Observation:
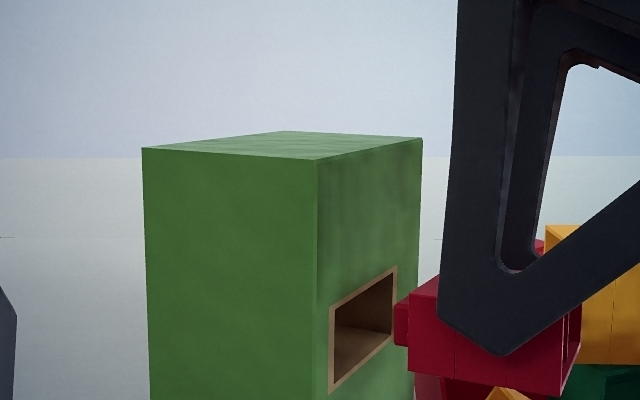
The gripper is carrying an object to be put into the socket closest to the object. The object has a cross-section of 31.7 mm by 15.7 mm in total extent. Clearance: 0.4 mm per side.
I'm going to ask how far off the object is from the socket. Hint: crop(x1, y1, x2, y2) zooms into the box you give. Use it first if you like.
crop(300, 70, 630, 400)
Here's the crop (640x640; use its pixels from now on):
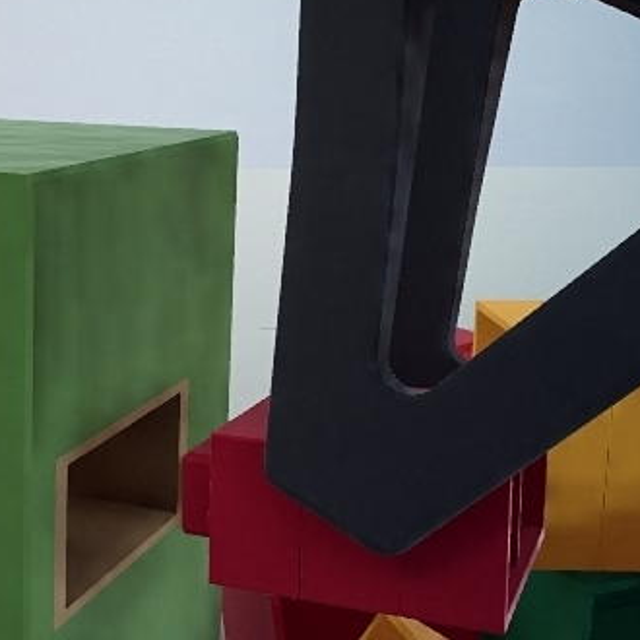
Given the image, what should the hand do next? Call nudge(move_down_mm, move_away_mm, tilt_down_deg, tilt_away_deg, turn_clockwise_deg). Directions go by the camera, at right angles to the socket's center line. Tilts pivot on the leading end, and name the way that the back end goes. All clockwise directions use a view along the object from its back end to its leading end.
nudge(4.8, 2.4, 2, 0, -3)
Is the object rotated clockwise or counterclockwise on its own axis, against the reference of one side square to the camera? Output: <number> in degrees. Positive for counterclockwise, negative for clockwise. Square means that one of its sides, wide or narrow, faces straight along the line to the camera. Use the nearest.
+16
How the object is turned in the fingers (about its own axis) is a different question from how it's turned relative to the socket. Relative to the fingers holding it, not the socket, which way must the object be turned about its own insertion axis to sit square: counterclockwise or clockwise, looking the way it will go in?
Clockwise
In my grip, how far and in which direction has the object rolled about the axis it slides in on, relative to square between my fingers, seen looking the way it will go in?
7° counterclockwise
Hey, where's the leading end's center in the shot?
[219, 465]
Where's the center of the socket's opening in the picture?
[127, 492]
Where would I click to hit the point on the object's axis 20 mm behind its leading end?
[398, 489]
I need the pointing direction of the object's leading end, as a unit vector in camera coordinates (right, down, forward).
[-0.89, -0.05, 0.45]
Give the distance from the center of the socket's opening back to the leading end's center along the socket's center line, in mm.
11.4
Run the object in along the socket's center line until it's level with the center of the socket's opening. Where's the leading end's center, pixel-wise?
[126, 449]
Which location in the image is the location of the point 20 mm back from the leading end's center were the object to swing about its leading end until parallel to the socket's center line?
[397, 496]
